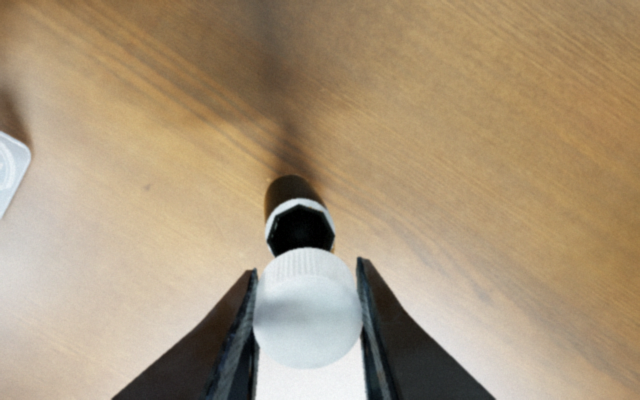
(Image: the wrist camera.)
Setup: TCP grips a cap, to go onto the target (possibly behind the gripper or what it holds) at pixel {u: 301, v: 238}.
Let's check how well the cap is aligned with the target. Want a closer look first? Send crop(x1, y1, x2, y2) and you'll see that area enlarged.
crop(160, 150, 400, 390)
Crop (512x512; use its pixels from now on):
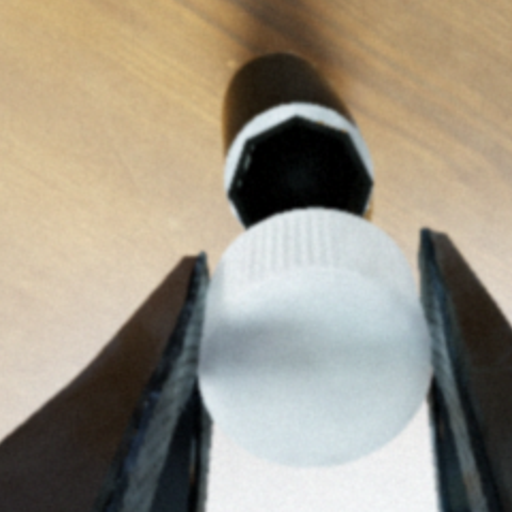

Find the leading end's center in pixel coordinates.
[312, 303]

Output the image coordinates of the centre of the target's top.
[301, 188]

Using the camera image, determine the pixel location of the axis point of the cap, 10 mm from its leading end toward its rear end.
[315, 344]

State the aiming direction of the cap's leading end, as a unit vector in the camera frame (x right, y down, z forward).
[-0.08, -0.27, 0.96]

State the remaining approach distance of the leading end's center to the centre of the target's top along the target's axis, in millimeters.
Unclear when looking along the axis: about 12 to 25 mm. A look from the side would help.

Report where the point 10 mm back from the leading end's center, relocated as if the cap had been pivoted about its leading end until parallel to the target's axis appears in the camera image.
[315, 327]

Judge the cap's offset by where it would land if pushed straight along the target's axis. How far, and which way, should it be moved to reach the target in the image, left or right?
1.3 mm left

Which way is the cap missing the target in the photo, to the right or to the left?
It's missing it to the right.

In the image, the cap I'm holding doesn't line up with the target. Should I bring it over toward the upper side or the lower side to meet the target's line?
upper

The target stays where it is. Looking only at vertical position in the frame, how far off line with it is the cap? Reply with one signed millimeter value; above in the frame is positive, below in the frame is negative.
-14.5 mm

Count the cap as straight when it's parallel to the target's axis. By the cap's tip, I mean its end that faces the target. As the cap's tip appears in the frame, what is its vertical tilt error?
Tip tilted up

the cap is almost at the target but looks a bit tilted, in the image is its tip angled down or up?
its tip is angled up.
